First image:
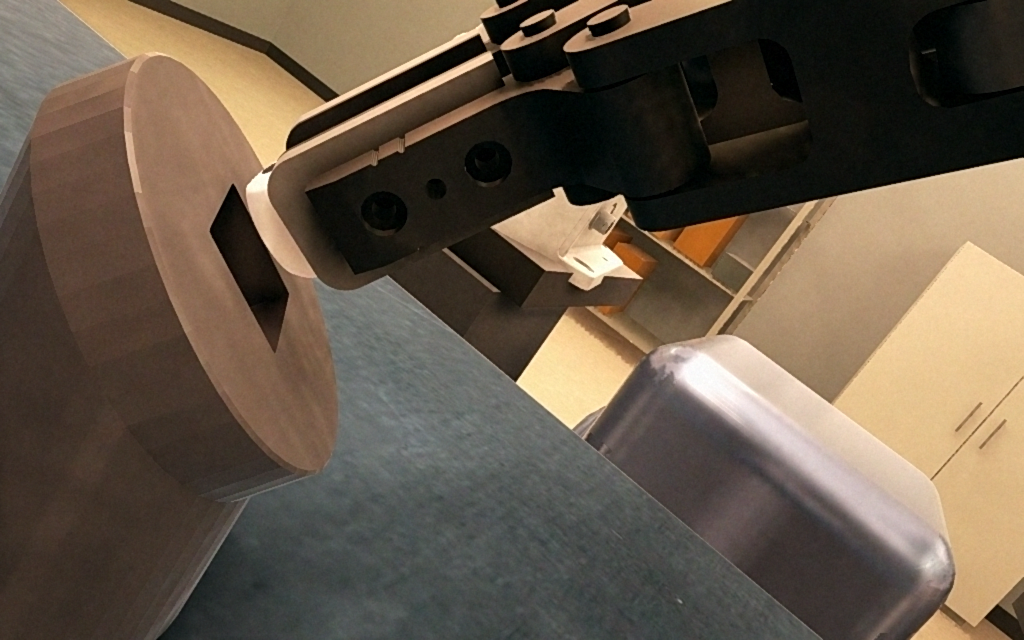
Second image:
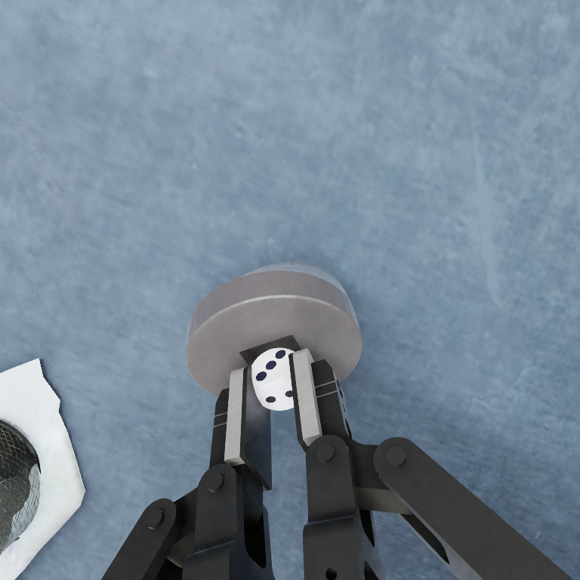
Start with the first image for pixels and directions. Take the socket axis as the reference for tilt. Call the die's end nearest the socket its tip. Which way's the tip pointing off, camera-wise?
Away from the camera.
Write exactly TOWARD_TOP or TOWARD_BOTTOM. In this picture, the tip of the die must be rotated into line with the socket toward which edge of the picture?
TOWARD_TOP
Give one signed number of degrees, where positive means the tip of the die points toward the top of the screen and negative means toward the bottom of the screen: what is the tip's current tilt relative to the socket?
-6
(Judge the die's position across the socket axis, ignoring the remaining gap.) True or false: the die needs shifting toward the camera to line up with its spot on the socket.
True
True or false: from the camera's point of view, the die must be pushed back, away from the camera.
False
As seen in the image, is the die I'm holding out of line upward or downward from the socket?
upward
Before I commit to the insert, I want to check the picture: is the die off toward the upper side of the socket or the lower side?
It's off toward the upper side in the picture.
